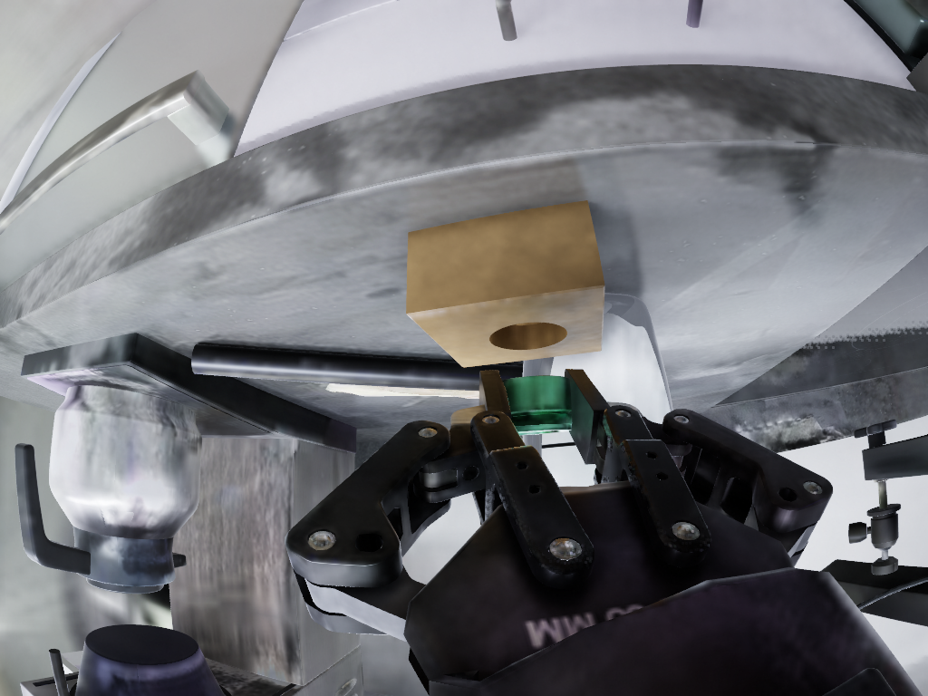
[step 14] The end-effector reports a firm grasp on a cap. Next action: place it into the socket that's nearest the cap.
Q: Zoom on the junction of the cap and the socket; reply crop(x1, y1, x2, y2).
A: crop(470, 290, 650, 470)
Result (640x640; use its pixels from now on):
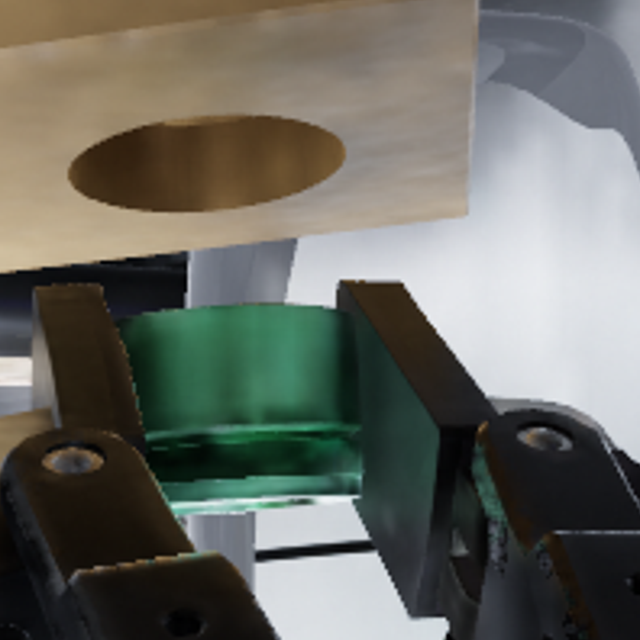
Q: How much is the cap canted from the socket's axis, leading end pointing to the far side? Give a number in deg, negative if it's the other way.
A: -4
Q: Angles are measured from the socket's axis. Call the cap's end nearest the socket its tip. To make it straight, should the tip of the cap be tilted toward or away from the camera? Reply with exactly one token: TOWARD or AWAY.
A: AWAY
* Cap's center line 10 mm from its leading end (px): (225, 417)
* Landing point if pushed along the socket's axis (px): (205, 152)
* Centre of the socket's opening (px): (207, 167)
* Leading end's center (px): (219, 327)
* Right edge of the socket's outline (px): (346, 155)
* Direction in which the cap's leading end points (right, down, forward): [-0.03, -0.97, 0.25]
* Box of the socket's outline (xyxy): [68, 114, 346, 212]
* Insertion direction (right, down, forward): [-0.03, -0.95, 0.33]
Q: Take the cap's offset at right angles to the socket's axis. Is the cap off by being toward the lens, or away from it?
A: Toward the lens, 5 mm.
